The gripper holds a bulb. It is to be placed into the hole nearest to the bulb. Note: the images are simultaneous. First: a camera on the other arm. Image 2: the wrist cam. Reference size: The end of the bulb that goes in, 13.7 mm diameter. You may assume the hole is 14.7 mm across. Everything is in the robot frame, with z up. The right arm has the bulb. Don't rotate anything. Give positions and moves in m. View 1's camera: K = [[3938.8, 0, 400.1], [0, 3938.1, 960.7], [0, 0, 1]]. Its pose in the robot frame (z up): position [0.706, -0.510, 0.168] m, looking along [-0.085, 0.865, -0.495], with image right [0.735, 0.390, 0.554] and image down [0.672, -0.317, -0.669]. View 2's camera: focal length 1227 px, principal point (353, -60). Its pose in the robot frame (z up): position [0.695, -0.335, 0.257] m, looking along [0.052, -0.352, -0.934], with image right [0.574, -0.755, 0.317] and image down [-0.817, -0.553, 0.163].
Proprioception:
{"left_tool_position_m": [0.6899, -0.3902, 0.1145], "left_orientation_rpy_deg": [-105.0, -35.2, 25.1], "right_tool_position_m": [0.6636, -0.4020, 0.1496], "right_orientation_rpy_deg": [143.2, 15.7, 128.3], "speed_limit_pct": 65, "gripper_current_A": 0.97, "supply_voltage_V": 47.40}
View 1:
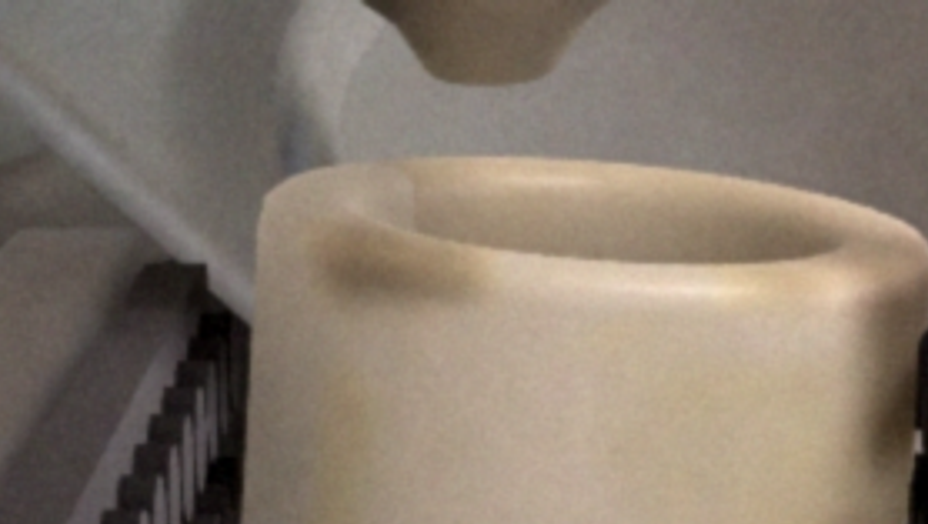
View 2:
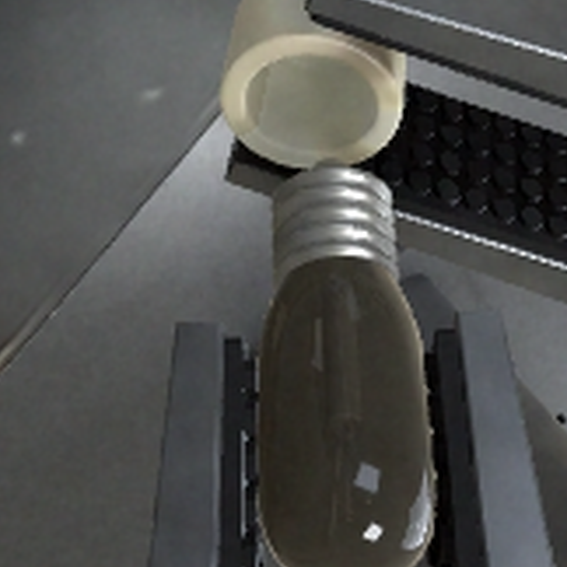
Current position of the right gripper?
[0.6636, -0.4020, 0.1496]
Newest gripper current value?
0.97 A
